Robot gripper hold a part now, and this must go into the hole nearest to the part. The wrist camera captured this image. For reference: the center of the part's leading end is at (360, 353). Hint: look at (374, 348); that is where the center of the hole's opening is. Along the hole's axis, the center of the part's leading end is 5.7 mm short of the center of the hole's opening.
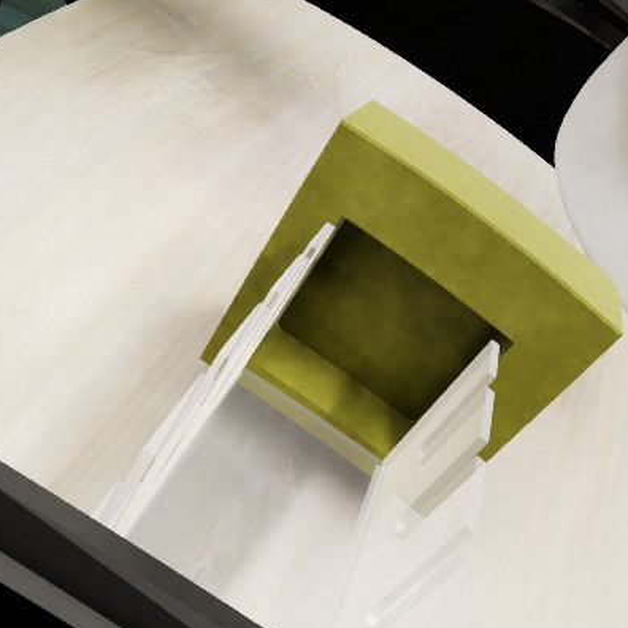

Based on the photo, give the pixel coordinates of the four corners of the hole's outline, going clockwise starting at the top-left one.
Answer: (341, 215), (514, 343), (397, 464), (248, 358)
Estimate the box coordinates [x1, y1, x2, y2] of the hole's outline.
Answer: [248, 215, 514, 464]
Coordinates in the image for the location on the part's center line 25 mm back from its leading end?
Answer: (345, 385)
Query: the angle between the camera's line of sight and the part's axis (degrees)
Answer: 27
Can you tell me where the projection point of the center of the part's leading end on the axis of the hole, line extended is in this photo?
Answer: (370, 355)
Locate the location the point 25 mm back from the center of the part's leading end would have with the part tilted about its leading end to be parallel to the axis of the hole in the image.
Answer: (341, 388)
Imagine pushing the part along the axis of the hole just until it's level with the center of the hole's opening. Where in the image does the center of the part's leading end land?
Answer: (364, 346)
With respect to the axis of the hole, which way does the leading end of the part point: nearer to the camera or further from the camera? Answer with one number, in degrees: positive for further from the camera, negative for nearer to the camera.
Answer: +4
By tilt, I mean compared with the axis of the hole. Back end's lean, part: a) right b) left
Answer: a
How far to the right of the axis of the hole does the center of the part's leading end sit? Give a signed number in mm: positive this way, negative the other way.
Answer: -3.3
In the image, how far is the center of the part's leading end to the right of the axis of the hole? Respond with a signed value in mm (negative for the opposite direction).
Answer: -3.3
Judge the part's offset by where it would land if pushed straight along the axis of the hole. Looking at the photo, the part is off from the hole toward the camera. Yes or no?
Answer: No
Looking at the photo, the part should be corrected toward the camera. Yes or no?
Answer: Yes
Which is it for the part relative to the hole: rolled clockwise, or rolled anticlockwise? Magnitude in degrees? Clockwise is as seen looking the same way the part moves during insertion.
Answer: 0°
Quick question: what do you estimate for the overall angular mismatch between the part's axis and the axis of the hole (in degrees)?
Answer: 4
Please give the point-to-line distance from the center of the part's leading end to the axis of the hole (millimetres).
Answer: 3.6
